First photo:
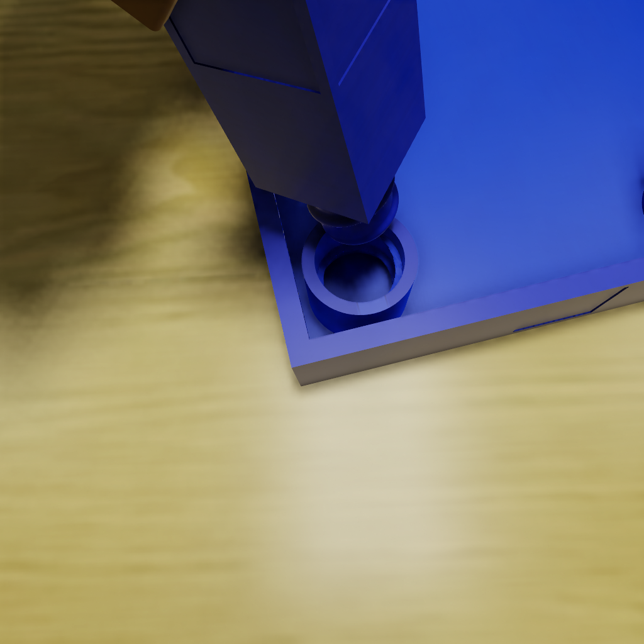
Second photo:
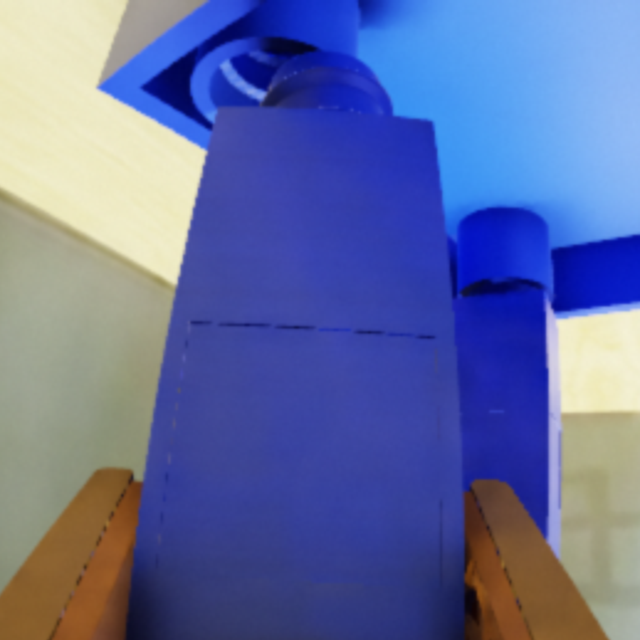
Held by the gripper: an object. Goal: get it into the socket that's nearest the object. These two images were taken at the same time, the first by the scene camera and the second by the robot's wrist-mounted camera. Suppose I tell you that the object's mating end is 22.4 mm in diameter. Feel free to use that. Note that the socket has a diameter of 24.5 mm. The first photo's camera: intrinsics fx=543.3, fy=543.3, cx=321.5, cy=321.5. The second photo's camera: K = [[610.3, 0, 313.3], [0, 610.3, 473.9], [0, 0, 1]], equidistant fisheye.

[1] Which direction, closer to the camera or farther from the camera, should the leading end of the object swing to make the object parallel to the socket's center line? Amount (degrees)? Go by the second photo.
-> Closer, 12°
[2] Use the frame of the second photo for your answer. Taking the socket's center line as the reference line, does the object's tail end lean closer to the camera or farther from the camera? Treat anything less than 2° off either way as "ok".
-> Closer
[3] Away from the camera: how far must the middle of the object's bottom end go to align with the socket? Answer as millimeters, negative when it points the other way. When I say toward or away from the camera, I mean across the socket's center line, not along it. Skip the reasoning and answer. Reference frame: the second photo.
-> 6.2
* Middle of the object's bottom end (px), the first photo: (357, 213)
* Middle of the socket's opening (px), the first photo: (359, 259)
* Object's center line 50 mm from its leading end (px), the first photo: (313, 66)
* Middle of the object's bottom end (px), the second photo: (325, 94)
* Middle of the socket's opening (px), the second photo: (272, 94)
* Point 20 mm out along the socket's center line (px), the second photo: (261, 175)
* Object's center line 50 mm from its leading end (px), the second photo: (311, 316)
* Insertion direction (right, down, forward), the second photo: [0.07, -0.99, 0.12]
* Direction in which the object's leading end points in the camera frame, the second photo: [0.05, -0.94, 0.33]
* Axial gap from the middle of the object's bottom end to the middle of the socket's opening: 4.2 mm
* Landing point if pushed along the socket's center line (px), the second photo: (326, 78)
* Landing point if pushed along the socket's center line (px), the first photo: (357, 220)
